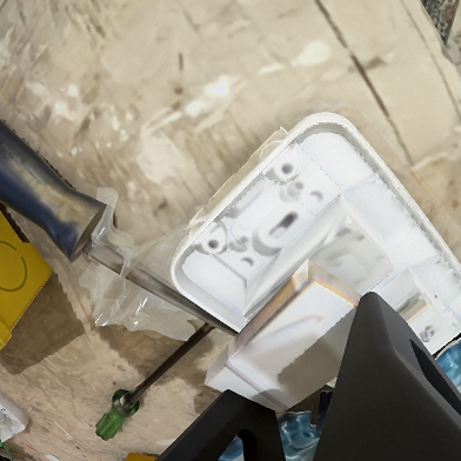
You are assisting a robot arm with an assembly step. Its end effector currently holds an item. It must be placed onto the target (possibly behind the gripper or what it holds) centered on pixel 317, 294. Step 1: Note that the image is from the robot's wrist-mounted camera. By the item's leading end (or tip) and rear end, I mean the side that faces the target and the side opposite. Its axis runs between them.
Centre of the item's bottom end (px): (293, 344)
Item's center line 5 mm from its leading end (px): (293, 358)
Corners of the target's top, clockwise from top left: (239, 317), (351, 221), (396, 268), (290, 351)
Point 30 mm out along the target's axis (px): (334, 369)
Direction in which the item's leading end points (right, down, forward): [-0.01, -0.44, 0.90]
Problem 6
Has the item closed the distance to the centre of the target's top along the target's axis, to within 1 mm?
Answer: No
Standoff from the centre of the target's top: 18.3 mm
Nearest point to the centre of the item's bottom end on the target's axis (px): (327, 335)
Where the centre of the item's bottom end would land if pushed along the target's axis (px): (288, 302)
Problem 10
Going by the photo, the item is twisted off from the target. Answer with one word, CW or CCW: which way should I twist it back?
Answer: CW
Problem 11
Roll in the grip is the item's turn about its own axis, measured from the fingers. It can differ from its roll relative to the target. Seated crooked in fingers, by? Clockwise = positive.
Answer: -7°
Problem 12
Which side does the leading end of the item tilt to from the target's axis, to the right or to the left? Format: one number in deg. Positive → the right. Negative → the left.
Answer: 6
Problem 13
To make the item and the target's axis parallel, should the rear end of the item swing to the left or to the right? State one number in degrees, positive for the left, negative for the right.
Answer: -6
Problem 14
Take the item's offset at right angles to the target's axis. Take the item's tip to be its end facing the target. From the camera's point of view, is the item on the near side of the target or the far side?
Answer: The far side.
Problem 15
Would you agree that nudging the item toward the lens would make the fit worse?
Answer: No
